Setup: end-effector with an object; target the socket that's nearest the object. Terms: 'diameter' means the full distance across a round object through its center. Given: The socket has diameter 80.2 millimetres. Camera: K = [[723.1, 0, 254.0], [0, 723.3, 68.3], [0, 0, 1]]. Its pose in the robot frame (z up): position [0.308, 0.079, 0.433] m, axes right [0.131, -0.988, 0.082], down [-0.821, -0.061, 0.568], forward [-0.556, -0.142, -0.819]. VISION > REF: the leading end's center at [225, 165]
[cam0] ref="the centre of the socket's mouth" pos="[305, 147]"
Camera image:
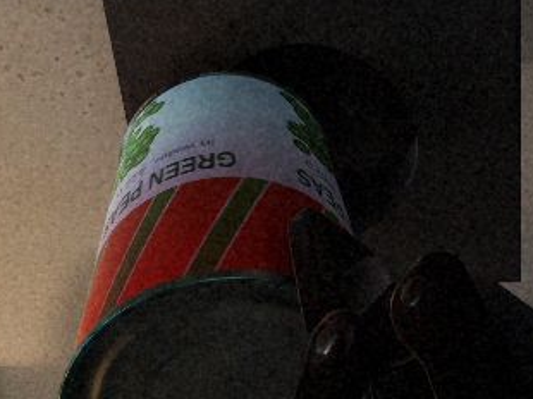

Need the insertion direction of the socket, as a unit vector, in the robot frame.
[-0.19, -0.30, -0.93]

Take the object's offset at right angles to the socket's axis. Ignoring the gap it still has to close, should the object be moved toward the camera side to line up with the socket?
Yes

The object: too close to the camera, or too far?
Too far

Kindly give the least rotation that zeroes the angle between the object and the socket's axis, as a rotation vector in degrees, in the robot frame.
[-14, -1, 3]

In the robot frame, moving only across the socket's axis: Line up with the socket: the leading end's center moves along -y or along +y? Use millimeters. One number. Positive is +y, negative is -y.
-25.5

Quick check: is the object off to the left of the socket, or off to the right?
It's off to the left.

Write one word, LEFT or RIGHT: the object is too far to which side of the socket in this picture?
LEFT

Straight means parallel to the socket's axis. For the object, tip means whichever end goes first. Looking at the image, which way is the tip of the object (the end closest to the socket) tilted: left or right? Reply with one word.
left

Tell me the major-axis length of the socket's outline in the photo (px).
220

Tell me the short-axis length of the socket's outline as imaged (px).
193

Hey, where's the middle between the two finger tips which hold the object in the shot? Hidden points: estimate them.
[220, 322]

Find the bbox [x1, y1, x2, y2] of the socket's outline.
[201, 43, 417, 240]

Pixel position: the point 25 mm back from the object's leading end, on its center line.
[226, 203]

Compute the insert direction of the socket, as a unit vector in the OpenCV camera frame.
[0.20, -0.35, 0.91]

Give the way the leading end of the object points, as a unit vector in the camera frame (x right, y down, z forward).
[-0.05, -0.37, 0.93]

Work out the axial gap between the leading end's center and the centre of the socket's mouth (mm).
12.9

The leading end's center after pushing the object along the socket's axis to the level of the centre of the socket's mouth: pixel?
[233, 149]

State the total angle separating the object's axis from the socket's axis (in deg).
14
